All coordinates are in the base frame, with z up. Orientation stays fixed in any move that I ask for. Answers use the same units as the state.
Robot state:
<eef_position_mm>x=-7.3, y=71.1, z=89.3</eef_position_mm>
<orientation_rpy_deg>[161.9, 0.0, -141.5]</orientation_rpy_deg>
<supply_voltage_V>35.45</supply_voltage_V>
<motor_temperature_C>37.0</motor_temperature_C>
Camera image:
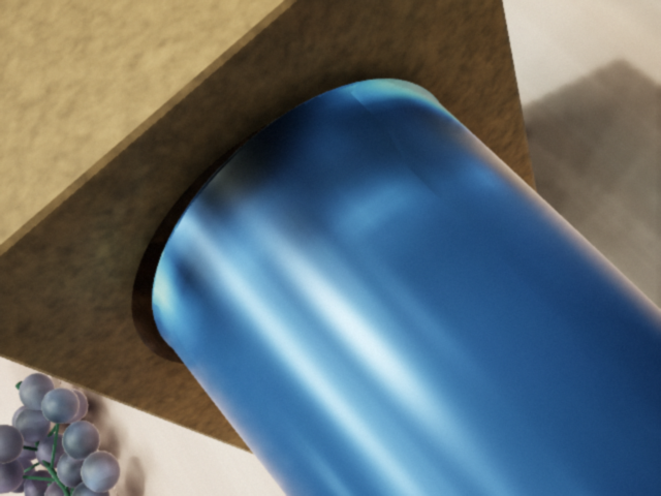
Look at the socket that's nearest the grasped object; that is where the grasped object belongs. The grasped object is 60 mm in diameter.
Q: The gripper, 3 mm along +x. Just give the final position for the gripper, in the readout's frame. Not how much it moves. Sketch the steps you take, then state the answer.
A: Now at x=-7.3, y=71.1, z=89.3
Move by x=3.0, y=0.0, z=0.0
x: -7.3 + 3.0 = -4.3
y: 71.1 + 0.0 = 71.1
z: 89.3 + 0.0 = 89.3
Answer: x=-4.3, y=71.1, z=89.3

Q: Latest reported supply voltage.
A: 35.45 V
